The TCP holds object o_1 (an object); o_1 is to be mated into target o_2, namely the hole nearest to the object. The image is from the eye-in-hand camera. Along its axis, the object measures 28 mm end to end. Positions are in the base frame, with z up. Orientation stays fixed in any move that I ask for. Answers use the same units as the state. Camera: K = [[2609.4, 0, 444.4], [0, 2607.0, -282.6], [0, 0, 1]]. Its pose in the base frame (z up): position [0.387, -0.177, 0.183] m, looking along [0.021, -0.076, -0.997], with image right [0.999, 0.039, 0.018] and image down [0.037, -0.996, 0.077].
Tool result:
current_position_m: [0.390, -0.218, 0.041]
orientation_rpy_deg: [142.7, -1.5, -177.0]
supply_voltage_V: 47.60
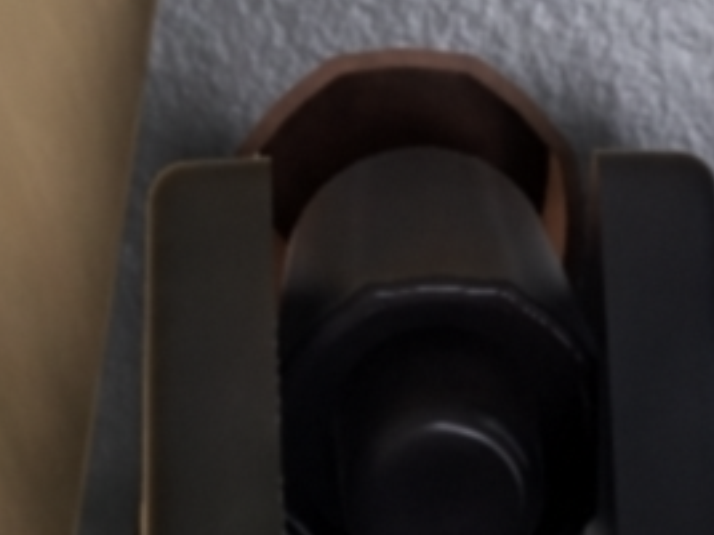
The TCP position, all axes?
[0.390, -0.218, 0.041]
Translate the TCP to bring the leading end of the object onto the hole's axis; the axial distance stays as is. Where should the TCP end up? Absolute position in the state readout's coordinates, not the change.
[0.389, -0.218, 0.041]
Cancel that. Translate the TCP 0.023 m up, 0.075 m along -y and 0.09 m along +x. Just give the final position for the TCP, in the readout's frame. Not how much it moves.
[0.480, -0.293, 0.064]
